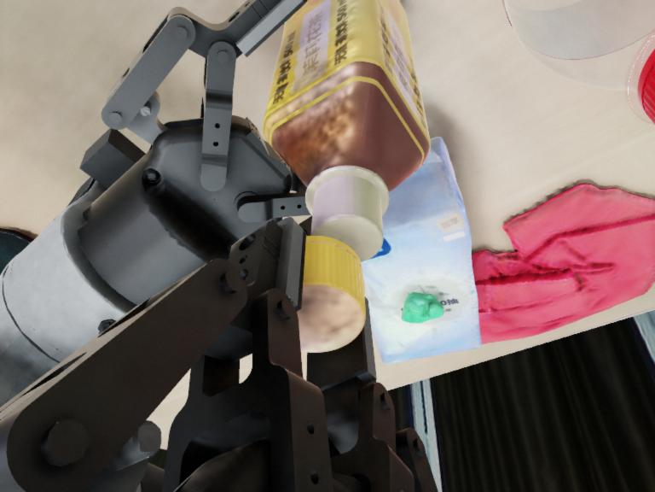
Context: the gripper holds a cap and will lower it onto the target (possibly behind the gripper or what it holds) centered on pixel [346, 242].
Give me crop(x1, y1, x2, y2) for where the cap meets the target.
crop(190, 130, 430, 370)
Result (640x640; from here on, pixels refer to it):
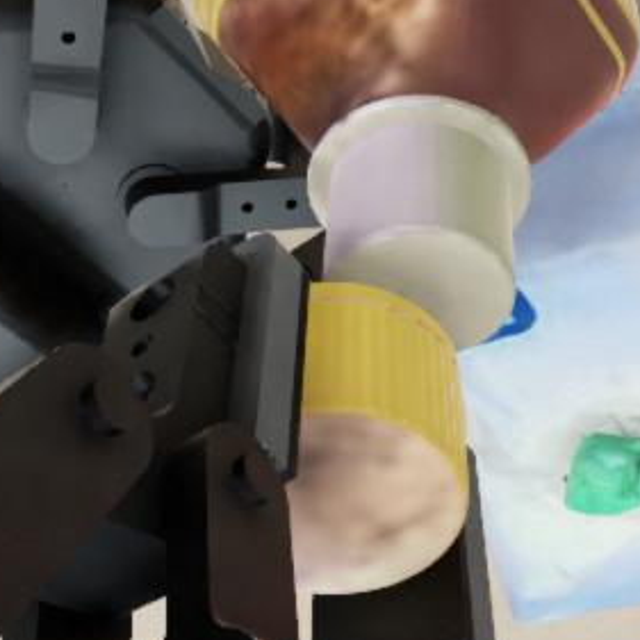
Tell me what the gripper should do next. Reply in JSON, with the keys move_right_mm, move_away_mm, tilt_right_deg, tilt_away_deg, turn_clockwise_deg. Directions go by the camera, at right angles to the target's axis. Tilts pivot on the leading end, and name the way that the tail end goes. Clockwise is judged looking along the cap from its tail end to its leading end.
{"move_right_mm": 10.5, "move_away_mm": -3.9, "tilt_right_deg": -2, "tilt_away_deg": 10, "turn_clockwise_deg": 0}
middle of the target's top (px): (418, 299)
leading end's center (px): (334, 380)
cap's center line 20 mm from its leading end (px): (331, 496)
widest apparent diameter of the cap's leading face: 251 px
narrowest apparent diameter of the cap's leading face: 187 px
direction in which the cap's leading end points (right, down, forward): [0.00, -0.62, 0.78]
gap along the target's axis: 11 mm
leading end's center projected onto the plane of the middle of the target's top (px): (338, 316)
